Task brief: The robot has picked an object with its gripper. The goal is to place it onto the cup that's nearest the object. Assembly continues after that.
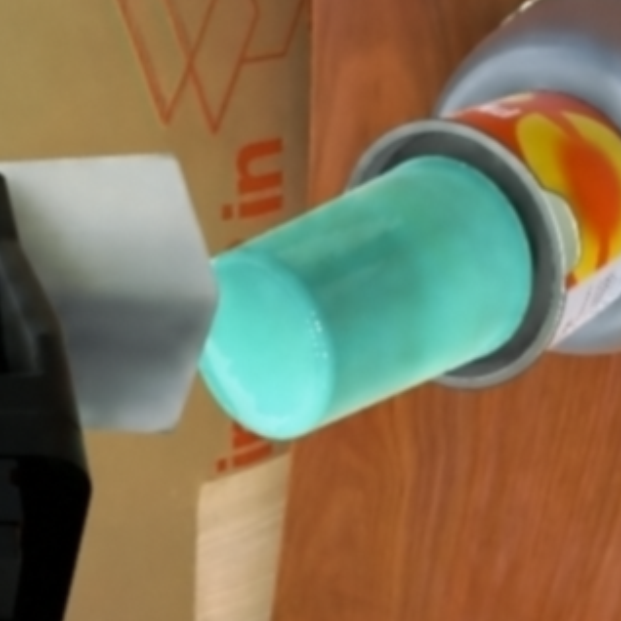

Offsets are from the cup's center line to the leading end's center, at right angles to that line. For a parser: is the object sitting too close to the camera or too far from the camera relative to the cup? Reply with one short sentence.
It is too close to the camera.

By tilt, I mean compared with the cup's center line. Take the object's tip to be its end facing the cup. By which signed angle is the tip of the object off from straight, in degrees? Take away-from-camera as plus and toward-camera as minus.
-20°

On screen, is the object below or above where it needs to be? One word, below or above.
above

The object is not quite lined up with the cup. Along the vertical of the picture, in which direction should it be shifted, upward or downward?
Downward

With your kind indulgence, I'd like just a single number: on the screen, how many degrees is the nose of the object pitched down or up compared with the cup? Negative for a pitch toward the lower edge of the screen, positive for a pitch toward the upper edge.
-20°
